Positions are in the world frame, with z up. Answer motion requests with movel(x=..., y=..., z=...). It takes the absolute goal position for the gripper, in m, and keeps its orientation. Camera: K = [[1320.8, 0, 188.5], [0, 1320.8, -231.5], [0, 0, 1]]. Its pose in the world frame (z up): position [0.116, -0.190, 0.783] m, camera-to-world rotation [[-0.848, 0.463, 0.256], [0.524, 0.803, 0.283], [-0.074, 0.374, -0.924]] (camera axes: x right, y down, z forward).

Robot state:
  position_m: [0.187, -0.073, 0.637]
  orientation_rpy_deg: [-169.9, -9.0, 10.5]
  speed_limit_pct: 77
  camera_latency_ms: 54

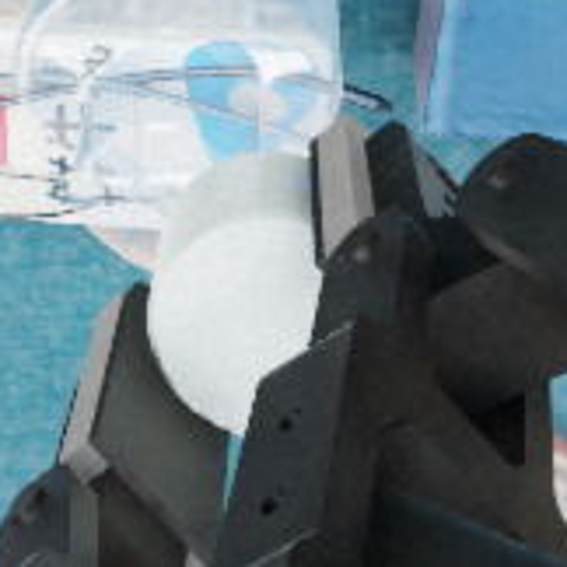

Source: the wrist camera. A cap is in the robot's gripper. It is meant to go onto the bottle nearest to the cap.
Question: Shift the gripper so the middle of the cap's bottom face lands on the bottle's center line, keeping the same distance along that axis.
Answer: movel(x=0.199, y=-0.086, z=0.637)

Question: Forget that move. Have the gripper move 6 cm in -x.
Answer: movel(x=0.127, y=-0.073, z=0.637)

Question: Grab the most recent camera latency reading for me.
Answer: 54 ms
